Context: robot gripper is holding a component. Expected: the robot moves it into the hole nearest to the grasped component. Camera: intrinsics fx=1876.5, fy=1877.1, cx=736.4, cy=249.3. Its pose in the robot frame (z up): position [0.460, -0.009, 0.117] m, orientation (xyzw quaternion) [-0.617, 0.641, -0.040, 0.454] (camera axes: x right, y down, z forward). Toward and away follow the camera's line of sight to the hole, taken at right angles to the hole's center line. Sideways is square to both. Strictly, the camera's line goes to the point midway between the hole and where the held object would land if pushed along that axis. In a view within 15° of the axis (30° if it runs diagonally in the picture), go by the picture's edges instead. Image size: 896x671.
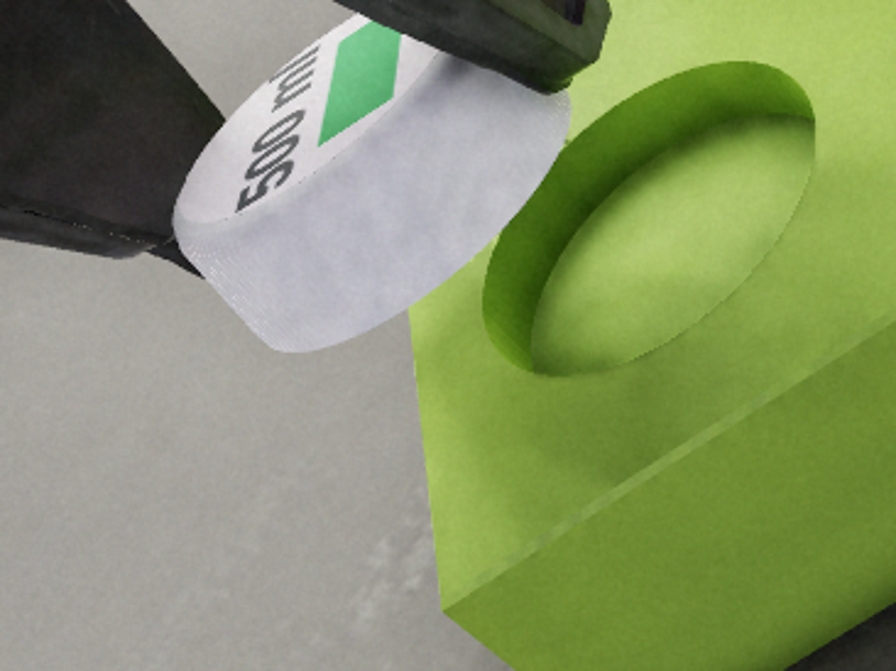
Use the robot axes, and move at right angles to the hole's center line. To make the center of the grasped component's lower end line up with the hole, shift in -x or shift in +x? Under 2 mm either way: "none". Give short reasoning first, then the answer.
Move right ≈ 14.2 mm, along [0.69, -0.73, 0.00]
Move away from the camera ≈ -0.8 mm, along [0.73, 0.69, 0.00]
x: 14.2 × 0.69 + -0.8 × 0.73 = 9.2 mm
=> +x
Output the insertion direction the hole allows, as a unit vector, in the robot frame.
[0.00, 0.00, -1.00]
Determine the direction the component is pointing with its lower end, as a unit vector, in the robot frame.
[-0.14, -0.04, -0.99]
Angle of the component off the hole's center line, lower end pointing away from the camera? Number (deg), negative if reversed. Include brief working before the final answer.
If it were straight, the component would be seen about 62° from end-on
It's seen about 69° from end-on
Its upper end leans 69 - 62 = 7° away from the camera, so its lower end points toward the camera
=> -7
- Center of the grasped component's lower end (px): [412, 208]
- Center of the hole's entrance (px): [643, 211]
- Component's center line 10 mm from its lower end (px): [336, 121]
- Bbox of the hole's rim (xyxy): [483, 61, 816, 376]
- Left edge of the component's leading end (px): [259, 335]
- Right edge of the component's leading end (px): [562, 83]
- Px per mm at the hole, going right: 11.3
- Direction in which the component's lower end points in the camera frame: [0.54, 0.70, 0.47]
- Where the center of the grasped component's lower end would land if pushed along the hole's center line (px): [523, 318]
